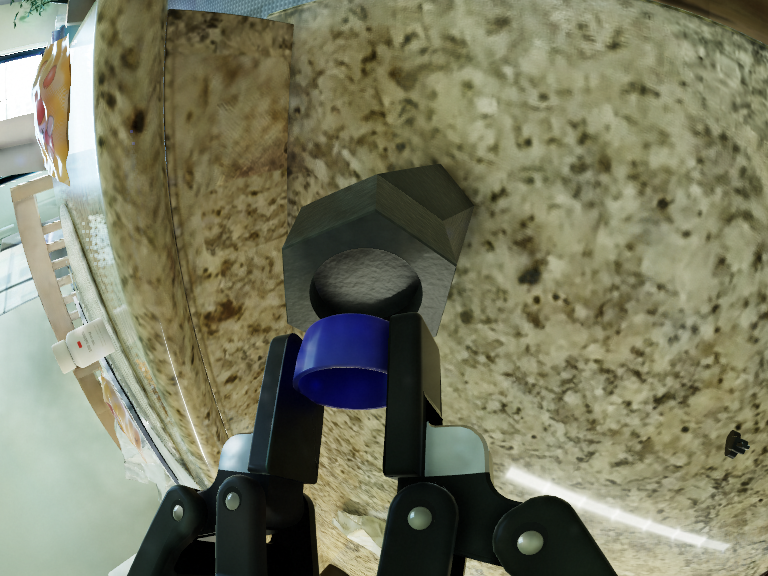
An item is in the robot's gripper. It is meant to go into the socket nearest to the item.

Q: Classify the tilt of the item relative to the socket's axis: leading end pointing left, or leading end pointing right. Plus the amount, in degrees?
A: 0.0°
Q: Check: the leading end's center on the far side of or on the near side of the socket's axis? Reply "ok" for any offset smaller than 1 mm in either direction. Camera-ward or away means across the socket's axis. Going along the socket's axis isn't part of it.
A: ok
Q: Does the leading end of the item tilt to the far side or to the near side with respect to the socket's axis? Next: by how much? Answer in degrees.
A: Near side, 14.5°
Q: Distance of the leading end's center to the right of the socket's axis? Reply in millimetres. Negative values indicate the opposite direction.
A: -2
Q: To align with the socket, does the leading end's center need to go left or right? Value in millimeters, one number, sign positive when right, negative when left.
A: 2
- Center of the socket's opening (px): [365, 297]
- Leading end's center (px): [355, 339]
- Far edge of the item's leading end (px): [354, 362]
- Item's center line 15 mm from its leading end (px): [352, 391]
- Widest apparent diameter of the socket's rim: 113 px
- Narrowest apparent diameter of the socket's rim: 90 px
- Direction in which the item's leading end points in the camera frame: [0.02, -0.79, 0.62]
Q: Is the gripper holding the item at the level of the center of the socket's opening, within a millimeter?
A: No
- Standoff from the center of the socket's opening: 18 mm
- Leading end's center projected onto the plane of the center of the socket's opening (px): [359, 298]
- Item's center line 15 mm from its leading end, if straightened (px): [352, 384]
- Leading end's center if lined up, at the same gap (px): [363, 339]
